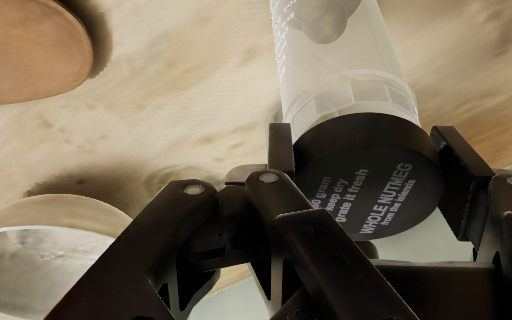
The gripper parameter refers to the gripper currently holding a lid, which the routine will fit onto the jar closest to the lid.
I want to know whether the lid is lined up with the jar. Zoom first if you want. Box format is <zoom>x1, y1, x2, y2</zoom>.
<zoom>250, 30, 510, 290</zoom>
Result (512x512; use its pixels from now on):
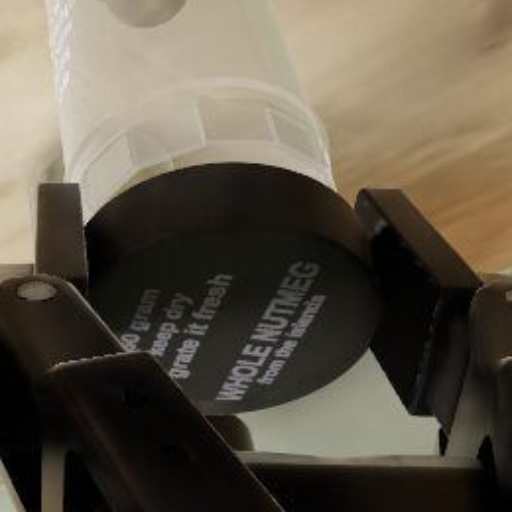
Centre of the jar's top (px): (208, 235)
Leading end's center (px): (215, 270)
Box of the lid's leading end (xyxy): [68, 160, 367, 357]
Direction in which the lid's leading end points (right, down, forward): [0.04, -0.74, 0.67]
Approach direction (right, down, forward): [-0.07, -0.76, 0.64]
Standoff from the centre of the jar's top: 2.9 mm
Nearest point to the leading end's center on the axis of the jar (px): (211, 248)
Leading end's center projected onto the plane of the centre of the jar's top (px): (211, 257)

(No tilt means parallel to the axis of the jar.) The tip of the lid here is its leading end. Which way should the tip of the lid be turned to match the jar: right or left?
Left

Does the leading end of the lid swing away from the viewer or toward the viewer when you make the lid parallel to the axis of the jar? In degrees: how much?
Toward, 4°

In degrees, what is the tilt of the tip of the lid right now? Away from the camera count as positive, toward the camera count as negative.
+4°

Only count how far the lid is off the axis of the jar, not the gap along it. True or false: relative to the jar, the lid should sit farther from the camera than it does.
False

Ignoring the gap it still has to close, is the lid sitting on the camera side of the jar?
No
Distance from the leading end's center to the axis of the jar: 6.2 mm
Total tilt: 7°
